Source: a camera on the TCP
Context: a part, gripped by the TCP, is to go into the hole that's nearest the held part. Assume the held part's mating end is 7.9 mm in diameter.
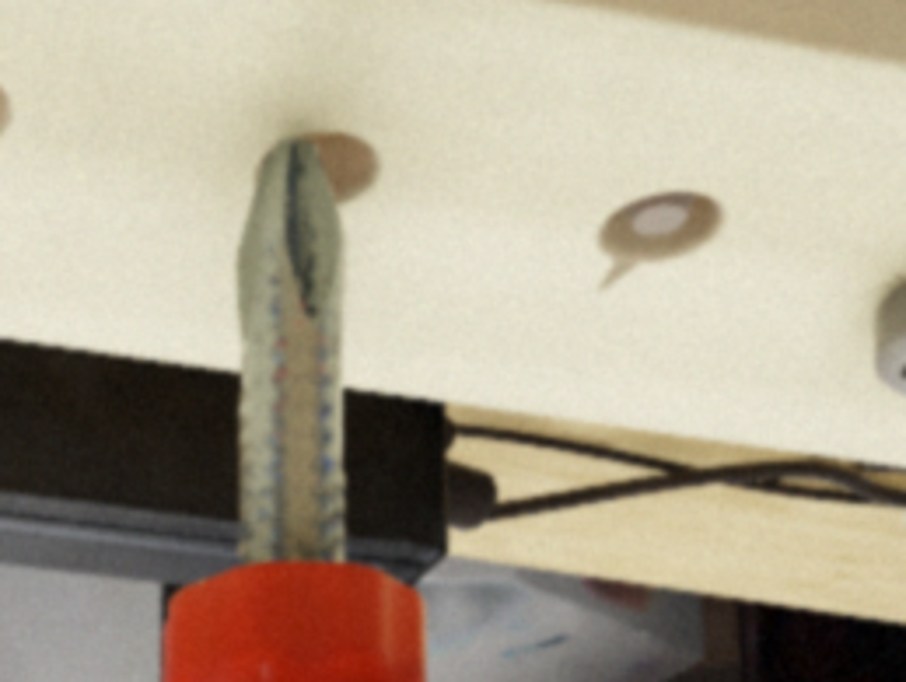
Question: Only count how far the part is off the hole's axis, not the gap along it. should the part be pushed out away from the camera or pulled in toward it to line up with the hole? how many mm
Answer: pushed out away from the camera, 6.0 mm
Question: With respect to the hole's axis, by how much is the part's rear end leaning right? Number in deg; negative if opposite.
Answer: 0
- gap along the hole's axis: 1.1 mm
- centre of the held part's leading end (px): (291, 148)
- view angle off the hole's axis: 55°
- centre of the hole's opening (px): (317, 172)
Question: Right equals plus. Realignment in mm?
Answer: 2.7 mm
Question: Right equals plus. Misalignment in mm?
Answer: -2.7 mm
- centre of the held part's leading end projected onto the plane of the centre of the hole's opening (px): (291, 139)
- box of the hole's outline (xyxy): [259, 135, 375, 207]
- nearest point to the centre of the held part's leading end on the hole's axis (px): (317, 181)
